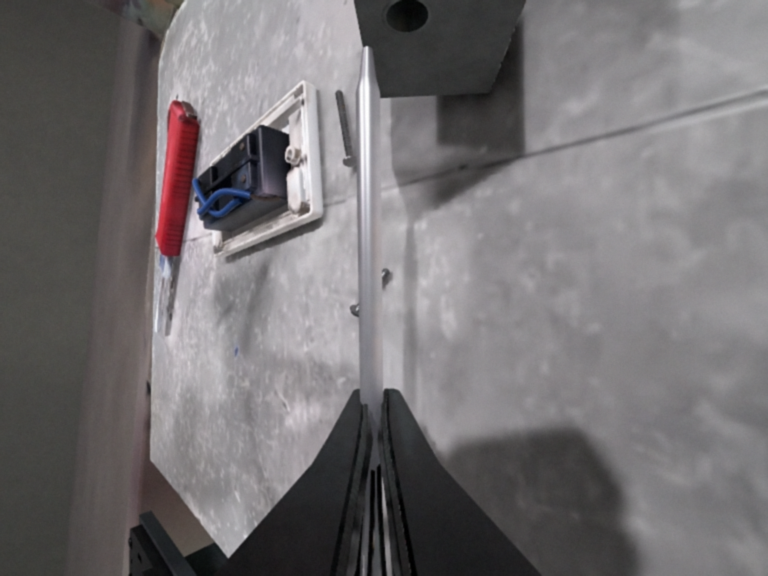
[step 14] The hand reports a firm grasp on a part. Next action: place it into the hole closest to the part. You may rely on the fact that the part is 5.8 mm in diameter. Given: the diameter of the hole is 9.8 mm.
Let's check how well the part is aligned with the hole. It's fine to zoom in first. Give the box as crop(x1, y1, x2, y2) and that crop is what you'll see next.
crop(250, 0, 460, 210)
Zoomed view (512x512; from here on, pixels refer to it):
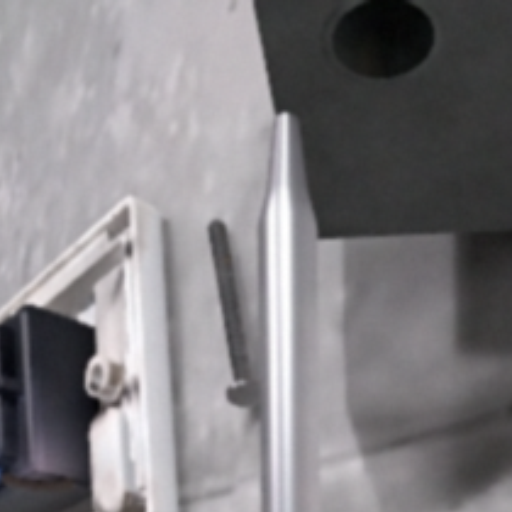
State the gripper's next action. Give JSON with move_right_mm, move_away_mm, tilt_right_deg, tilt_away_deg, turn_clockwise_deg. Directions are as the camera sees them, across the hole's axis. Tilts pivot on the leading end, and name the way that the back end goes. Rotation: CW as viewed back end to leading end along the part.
{"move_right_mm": 9.4, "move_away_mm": -0.2, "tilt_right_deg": 0, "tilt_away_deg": -4, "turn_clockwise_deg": 0}
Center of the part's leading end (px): (286,120)
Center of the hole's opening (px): (383,40)
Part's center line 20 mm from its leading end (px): (288,333)
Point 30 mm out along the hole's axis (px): (385,350)
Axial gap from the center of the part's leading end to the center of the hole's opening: 7 mm
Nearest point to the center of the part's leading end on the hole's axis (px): (383,117)
